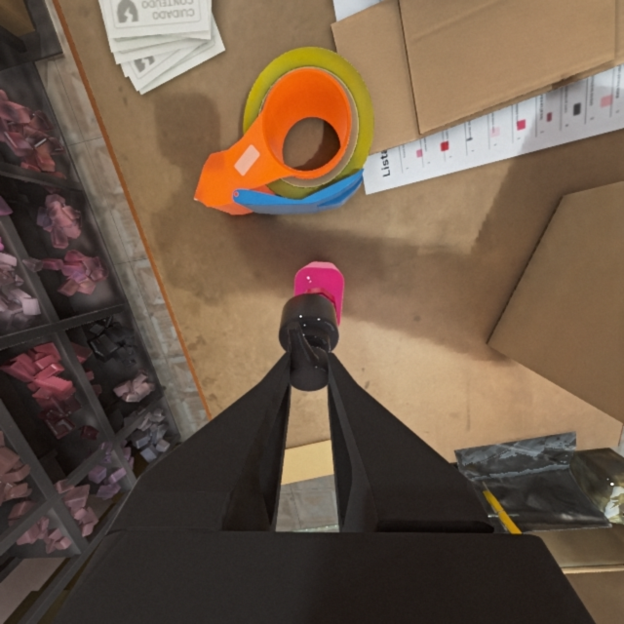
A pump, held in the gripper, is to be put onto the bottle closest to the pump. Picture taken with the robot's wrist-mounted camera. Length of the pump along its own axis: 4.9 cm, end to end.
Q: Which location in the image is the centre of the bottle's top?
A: (316, 312)
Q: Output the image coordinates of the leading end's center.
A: (308, 316)
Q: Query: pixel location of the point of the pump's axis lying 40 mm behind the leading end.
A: (309, 364)
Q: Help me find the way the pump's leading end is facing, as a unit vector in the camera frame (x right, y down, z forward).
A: [-0.02, -0.60, 0.80]
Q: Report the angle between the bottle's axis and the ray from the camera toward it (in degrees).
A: 16 degrees
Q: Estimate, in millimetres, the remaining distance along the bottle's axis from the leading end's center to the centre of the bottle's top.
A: 9 mm
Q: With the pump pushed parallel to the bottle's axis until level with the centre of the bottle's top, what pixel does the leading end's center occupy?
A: (309, 312)
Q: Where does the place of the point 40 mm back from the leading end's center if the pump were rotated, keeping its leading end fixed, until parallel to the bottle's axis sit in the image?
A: (302, 340)
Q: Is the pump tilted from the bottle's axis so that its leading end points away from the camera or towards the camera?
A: Towards
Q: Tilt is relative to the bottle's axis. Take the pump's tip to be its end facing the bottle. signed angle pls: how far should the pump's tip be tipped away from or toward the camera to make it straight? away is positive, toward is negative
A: +20°
